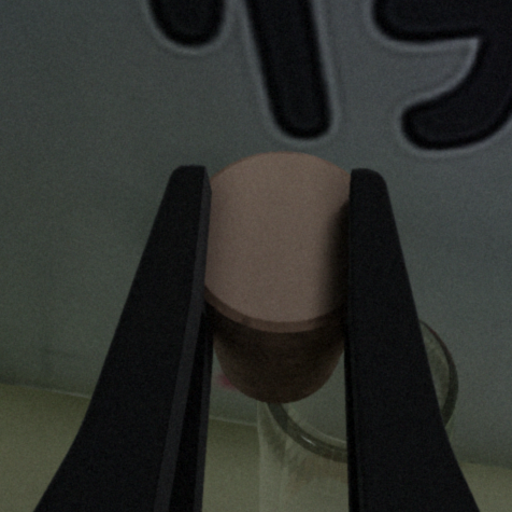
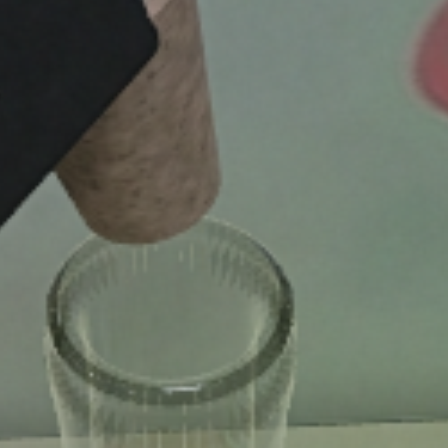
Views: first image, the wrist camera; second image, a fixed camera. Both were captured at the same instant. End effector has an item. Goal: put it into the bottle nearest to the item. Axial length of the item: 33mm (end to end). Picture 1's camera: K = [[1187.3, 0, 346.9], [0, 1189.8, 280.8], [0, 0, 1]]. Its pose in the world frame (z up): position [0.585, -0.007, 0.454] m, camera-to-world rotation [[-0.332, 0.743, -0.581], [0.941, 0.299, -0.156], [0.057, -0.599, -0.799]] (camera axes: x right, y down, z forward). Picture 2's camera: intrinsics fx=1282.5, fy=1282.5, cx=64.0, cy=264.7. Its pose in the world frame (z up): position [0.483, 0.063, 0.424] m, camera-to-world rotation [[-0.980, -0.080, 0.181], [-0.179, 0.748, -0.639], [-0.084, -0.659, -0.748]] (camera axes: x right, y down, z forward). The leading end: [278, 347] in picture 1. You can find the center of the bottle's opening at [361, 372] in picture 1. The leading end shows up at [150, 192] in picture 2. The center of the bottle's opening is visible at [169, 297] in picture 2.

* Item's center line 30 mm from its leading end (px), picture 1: [283, 248]
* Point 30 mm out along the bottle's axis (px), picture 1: [378, 238]
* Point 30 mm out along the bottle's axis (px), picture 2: [162, 93]
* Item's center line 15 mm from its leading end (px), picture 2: [118, 101]
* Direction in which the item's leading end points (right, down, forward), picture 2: [0.28, 0.60, 0.75]
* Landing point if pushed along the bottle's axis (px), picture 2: [151, 221]
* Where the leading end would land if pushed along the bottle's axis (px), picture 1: [277, 367]
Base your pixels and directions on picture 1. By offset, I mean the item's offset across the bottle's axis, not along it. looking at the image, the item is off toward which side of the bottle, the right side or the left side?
the left side
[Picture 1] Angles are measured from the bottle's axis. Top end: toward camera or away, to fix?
away
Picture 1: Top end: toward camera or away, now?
toward
